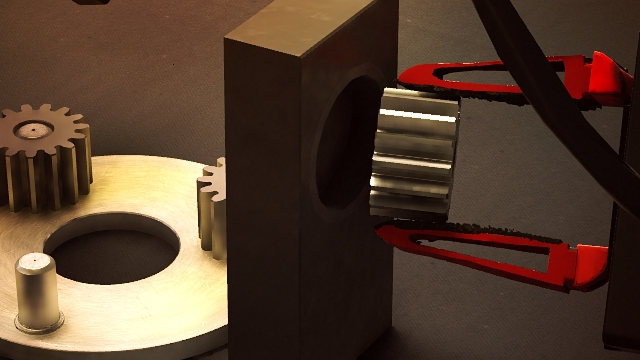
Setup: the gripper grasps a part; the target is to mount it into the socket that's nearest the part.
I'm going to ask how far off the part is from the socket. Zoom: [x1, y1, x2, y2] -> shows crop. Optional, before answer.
[240, 10, 480, 250]
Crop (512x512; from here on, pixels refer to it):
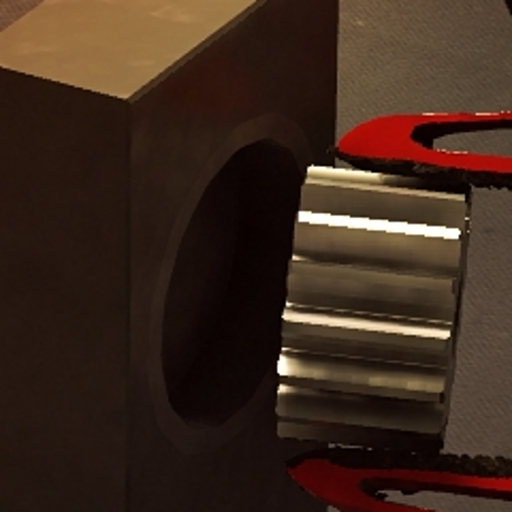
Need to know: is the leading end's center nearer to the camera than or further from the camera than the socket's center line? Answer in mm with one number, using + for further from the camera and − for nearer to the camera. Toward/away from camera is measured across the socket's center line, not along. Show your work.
Leading end at (293, 301), socket at (236, 284)
Gap along the axis ≈ 10.5 mm
Pushed straight in, it lands at (234, 285)
Its miss has a component of 1.7 px nearer to the camera
Scale that way ≈ 2.75 px/mm
Offset = 1.7 / 2.75 = 0.6 mm
Answer: -0.6
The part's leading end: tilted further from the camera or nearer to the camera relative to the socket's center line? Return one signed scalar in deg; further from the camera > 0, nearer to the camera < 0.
-21
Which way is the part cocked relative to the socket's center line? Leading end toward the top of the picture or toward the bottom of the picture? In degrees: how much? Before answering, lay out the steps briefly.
Leading end at (293, 301)
20 mm back along its center line: (422, 316)
If it were straight, that would be at (408, 332)
The difference has a component of 20.0 px toward the top of the picture
At about 6.52 px/mm, that's 20.0 / 6.52 = 3.1 mm
Its tail end leans asin(3.1 / 20) = 9° that way, so its leading end points toward the bottom of the picture
Answer: down, 9°
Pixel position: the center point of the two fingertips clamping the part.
(334, 306)
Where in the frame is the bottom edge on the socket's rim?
(196, 429)
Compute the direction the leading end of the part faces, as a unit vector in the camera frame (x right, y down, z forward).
[-0.99, -0.11, 0.09]
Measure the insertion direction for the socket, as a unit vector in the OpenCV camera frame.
[-0.87, -0.24, 0.43]
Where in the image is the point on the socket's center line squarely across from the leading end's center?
(295, 300)
